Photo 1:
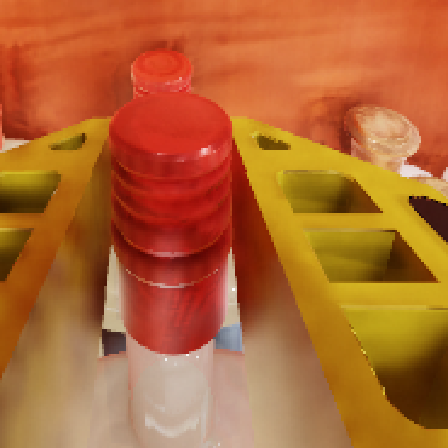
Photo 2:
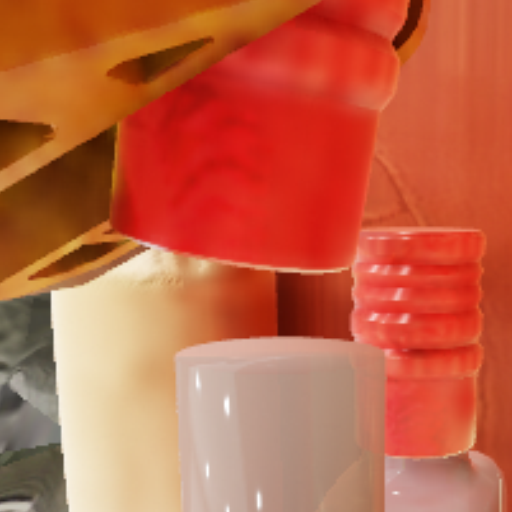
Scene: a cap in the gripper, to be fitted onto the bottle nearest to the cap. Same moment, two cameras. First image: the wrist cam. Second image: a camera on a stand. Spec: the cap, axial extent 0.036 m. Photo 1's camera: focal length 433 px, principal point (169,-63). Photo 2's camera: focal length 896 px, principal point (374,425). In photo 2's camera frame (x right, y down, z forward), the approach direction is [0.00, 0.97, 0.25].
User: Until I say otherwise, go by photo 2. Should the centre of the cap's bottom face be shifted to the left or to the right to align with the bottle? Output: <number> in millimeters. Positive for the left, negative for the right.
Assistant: -3.7
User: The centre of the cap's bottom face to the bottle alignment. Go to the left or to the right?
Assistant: Right
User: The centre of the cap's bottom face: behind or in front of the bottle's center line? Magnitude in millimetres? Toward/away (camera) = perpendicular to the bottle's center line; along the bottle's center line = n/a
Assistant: Behind, 0.6 mm
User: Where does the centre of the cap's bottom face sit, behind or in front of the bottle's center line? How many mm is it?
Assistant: Behind, 0.6 mm
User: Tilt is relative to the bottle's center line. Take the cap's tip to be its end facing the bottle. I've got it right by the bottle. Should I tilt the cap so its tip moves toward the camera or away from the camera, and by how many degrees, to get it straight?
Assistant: Tip toward the camera, 5°
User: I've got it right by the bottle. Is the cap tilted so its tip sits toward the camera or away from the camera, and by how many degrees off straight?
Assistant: Tip away from the camera, 5°
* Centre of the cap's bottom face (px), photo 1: (173,299)
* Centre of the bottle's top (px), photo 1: (169,310)
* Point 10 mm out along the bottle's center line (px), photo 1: (168,275)
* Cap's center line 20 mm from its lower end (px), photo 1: (171,202)
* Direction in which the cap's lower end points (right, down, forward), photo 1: [0.01, 0.99, 0.12]
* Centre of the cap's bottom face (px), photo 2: (234,247)
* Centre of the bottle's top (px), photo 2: (281,352)
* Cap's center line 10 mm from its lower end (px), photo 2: (250,126)
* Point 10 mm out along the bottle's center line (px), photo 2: (278,236)
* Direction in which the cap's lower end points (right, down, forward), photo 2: [-0.18, 0.94, 0.30]
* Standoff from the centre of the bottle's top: 9.1 mm
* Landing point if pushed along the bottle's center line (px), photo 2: (238,352)
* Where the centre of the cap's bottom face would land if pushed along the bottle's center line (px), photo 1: (173,331)
